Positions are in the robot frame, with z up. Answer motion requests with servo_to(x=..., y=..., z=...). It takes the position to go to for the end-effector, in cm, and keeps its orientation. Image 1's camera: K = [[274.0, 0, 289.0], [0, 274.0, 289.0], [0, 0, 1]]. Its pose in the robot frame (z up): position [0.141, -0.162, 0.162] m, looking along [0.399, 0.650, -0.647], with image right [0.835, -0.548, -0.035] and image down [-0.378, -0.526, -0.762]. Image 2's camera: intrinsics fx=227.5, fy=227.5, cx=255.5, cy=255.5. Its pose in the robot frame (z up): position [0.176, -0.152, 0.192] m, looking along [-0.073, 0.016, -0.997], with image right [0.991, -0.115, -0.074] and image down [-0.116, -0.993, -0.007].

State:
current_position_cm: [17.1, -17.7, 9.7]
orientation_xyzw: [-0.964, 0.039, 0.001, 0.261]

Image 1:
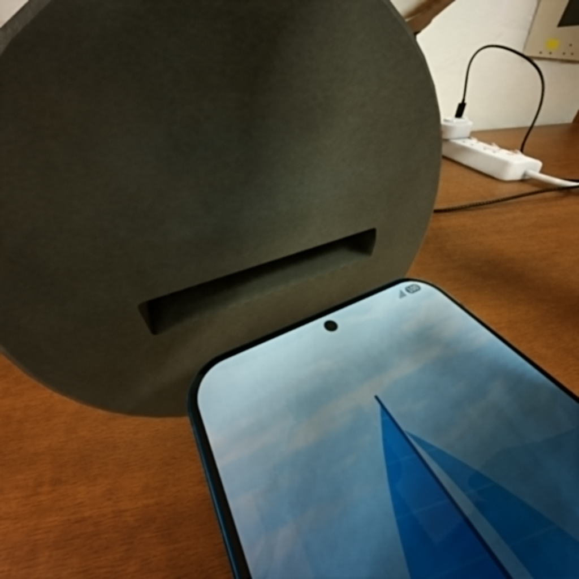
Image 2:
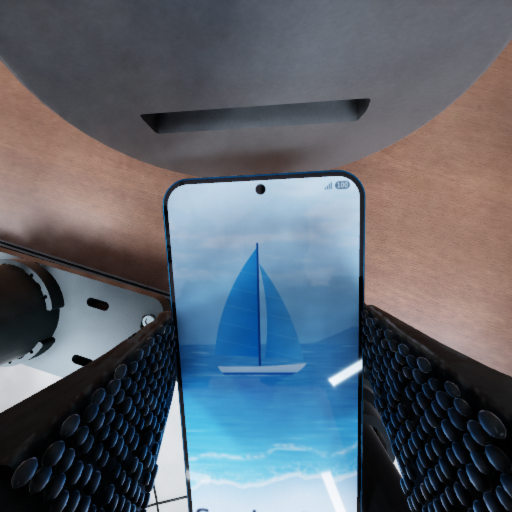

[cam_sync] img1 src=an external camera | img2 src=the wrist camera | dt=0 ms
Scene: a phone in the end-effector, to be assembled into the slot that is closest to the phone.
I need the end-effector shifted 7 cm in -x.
servo_to(x=10.1, y=-17.7, z=9.7)
